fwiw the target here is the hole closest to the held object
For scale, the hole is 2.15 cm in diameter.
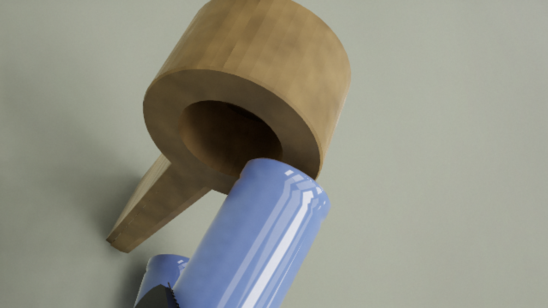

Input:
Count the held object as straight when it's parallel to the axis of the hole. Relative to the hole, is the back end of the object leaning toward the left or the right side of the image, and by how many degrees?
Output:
Toward the left side, 6.2 degrees

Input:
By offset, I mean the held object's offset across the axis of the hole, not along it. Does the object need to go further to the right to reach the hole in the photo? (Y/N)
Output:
N

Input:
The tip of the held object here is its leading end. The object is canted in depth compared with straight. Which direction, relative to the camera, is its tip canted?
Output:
Toward the camera
